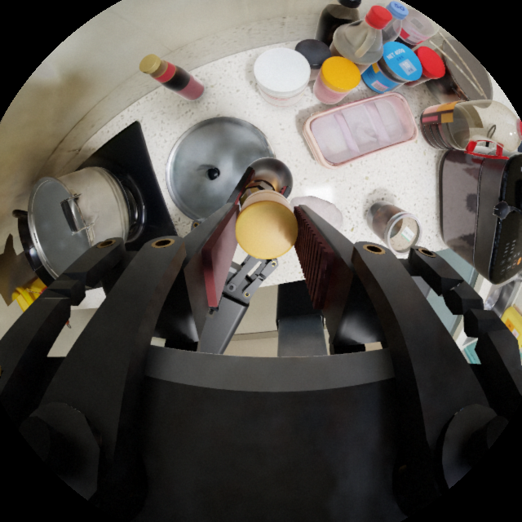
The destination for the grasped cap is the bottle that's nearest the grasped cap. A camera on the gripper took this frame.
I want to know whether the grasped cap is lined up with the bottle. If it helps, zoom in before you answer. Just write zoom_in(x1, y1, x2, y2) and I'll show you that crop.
zoom_in(210, 170, 310, 270)
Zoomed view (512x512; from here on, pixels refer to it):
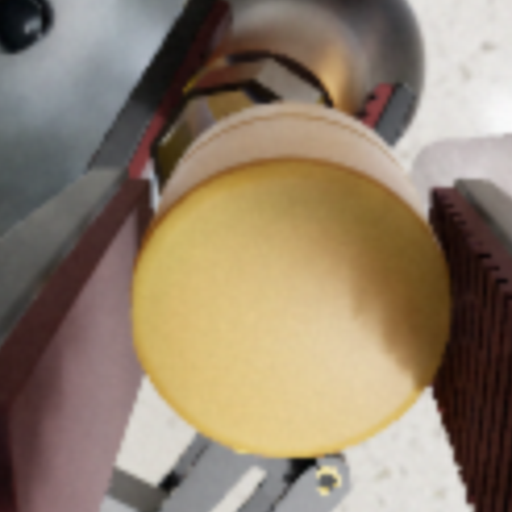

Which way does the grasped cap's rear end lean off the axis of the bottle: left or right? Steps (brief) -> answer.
Leading end at [289, 224]
30 mm back along its center line: [290, 312]
If it were straight, that would be at [268, 299]
The difference has a component of 21.9 px right
At about 9.68 px/mm, that's 21.9 / 9.68 = 2.3 mm
Its rear end leans asin(2.3 / 30) = 4° that way, so its leading end points left
Final answer: Right

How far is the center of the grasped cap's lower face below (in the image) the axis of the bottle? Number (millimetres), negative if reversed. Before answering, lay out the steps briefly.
Leading end at [289, 224], bottle at [235, 164]
Gap along the axis ≈ 30.2 mm
Pushed straight on, it lands at [303, 175]
Its miss has a component of 9.3 px toward the bottom of the picture
Scale that way ≈ 6.15 px/mm
Offset = 9.3 / 6.15 = 1.5 mm
Final answer: 1.5

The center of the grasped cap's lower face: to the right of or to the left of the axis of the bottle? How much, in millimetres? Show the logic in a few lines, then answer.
Leading end at [289, 224], bottle at [235, 164]
Gap along the axis ≈ 30.2 mm
Pushed straight on, it lands at [303, 175]
Its miss has a component of 67.9 px right
Scale that way ≈ 6.34 px/mm
Offset = 67.9 / 6.34 = 10.7 mm
Final answer: Right, 10.7 mm
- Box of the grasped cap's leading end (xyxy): [163, 101, 416, 339]
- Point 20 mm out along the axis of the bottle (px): [218, 193]
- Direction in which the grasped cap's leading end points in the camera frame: [0.02, -0.51, 0.86]
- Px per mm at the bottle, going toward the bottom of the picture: 6.1
